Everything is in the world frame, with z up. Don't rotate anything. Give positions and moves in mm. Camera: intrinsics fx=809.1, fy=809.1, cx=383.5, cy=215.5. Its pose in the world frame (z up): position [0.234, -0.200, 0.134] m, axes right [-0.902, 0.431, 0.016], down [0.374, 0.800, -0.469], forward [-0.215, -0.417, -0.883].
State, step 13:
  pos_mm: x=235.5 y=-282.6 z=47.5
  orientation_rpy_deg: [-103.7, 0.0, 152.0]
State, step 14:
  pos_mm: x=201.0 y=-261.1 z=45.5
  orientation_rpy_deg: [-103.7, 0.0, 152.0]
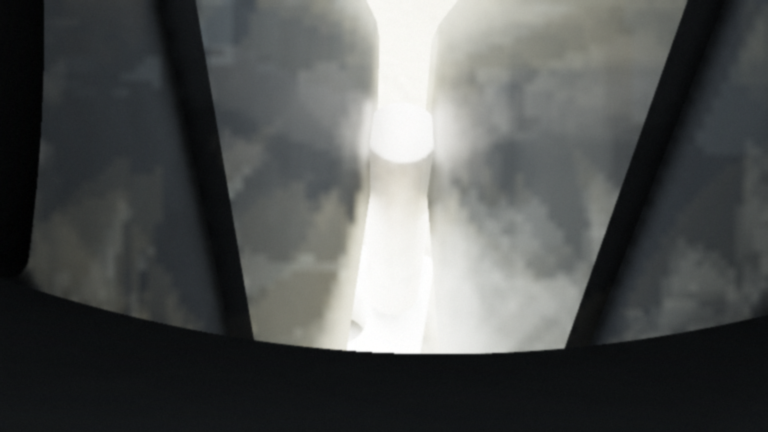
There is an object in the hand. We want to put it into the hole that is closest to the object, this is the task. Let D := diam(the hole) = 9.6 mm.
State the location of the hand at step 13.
x=235.5 y=-282.6 z=47.5

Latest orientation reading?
[-103.7, 0.0, 152.0]

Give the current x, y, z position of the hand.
x=201.0 y=-261.1 z=45.5

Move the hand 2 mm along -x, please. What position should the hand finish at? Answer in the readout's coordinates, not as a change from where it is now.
x=199.0 y=-261.1 z=45.5
